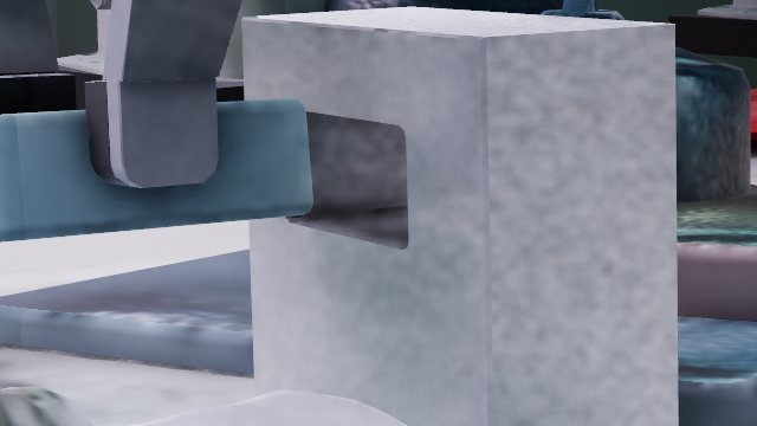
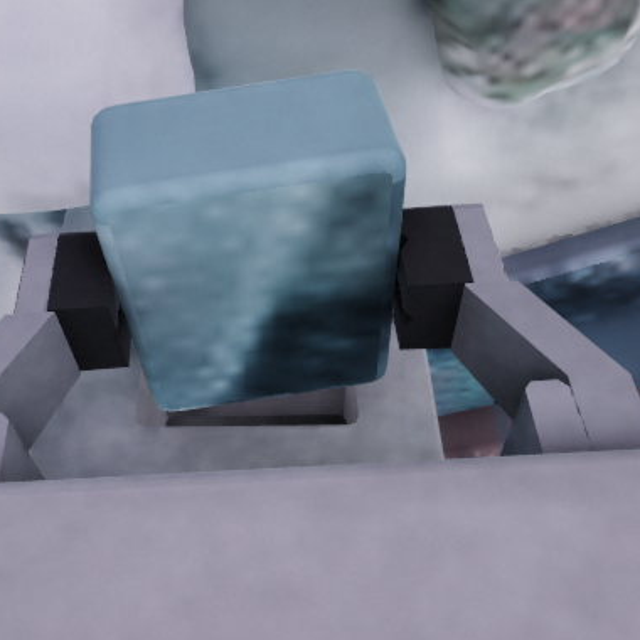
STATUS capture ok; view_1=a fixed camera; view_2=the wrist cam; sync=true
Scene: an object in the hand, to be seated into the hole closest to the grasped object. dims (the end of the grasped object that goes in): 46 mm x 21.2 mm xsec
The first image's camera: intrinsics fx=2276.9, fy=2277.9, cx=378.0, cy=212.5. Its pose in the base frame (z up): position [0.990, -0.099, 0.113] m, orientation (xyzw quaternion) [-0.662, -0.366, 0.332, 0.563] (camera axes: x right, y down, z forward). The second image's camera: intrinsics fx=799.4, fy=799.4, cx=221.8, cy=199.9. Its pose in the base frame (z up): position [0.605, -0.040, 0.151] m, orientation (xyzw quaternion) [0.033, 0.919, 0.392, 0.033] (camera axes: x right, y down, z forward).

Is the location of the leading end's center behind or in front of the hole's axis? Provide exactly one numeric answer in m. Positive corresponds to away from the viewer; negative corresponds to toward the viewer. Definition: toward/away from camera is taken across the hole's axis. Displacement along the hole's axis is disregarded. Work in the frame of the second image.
-0.0044

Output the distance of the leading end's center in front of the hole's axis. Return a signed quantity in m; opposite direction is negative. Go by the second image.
0.0044

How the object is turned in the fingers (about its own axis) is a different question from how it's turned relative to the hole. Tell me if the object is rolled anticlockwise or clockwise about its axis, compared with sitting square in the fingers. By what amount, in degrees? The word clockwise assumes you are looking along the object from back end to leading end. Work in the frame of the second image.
5 deg anticlockwise

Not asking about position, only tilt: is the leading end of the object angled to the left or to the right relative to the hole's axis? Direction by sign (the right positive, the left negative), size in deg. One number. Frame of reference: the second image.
1

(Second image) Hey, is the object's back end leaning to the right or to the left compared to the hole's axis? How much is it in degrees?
1 deg left

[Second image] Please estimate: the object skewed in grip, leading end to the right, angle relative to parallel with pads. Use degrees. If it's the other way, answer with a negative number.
1

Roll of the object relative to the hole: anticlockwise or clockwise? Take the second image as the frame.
anticlockwise

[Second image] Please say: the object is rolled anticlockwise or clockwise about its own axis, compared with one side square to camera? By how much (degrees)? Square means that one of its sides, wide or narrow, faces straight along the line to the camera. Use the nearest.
1 deg anticlockwise

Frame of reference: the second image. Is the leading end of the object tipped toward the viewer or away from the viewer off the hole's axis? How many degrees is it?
1 deg away

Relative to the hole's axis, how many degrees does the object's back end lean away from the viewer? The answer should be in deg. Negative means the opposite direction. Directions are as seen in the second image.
-1
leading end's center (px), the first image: [257, 160]
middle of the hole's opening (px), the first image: [342, 176]
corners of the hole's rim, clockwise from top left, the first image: [280, 107], [405, 126], [409, 251], [284, 221]
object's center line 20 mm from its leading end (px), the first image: [162, 167]
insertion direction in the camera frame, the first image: [0.86, -0.10, 0.50]
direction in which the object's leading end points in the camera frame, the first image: [0.85, -0.08, 0.53]
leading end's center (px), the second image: [264, 355]
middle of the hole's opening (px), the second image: [245, 378]
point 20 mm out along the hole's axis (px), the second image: [239, 326]
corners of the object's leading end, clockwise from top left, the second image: [156, 328], [360, 298], [383, 384], [161, 416]
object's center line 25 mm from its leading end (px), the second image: [254, 281]
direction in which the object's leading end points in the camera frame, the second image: [0.11, 0.67, 0.73]
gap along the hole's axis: 0.0153 m
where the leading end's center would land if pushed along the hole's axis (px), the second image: [268, 394]
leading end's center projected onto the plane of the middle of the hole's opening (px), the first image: [328, 153]

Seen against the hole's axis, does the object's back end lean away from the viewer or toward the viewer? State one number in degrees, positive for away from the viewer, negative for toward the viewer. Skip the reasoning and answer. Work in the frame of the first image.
-2

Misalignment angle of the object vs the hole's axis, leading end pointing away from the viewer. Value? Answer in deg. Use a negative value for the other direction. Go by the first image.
2
